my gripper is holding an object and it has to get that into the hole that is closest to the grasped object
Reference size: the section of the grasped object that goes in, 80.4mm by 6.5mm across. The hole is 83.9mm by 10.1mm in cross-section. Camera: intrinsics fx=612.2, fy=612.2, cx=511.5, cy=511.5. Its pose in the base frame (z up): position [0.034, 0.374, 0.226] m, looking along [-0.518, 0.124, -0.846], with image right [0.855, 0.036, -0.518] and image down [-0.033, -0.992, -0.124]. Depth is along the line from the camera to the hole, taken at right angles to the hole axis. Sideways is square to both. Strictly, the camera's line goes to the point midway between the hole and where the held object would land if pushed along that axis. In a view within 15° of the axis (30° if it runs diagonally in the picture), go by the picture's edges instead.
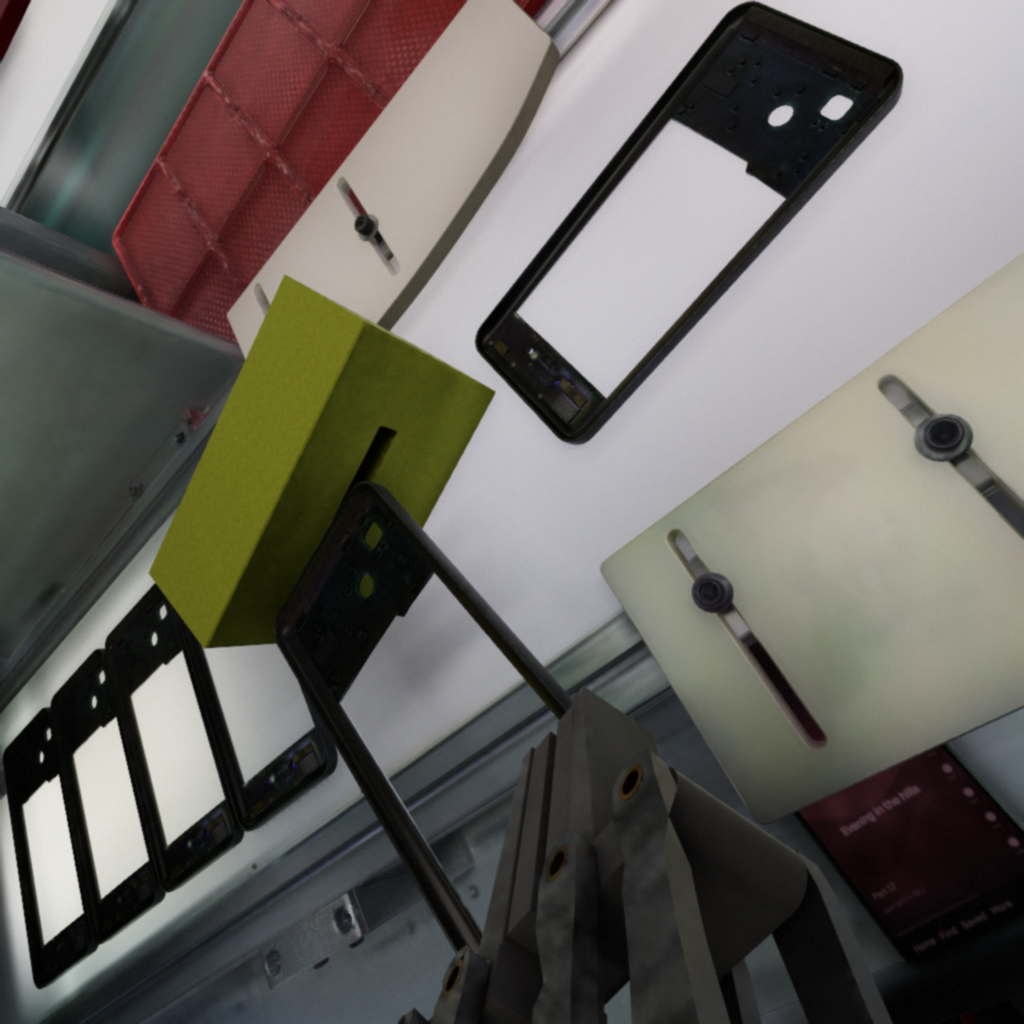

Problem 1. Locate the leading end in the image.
(318, 553)
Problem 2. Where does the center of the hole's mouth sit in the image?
(343, 517)
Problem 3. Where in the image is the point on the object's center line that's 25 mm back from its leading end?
(348, 595)
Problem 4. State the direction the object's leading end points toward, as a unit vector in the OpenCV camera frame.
[-0.61, -0.59, 0.53]
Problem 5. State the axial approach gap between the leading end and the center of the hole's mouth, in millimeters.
7.3
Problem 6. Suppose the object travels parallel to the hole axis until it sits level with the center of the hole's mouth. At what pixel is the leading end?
(309, 544)
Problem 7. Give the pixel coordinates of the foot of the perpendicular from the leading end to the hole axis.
(353, 526)
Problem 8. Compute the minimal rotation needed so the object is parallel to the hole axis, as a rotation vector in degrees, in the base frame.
[2, 3, 7]
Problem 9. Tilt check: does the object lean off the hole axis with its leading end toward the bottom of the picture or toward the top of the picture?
up
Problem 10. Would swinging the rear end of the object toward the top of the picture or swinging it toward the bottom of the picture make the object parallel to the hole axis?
up
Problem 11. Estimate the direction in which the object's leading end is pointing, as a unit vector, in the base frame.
[-0.78, 0.63, -0.06]
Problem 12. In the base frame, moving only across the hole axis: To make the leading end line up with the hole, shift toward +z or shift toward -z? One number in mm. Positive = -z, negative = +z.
10.4
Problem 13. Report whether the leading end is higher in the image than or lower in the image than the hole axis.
lower
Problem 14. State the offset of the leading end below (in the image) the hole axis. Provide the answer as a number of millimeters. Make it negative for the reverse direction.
17.4
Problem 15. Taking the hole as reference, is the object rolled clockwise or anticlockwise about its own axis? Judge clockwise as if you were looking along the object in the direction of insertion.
anticlockwise
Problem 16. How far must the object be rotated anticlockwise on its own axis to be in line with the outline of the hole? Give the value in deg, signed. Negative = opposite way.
-2
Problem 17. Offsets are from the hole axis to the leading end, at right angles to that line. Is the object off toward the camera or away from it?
toward
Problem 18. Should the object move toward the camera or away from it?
away
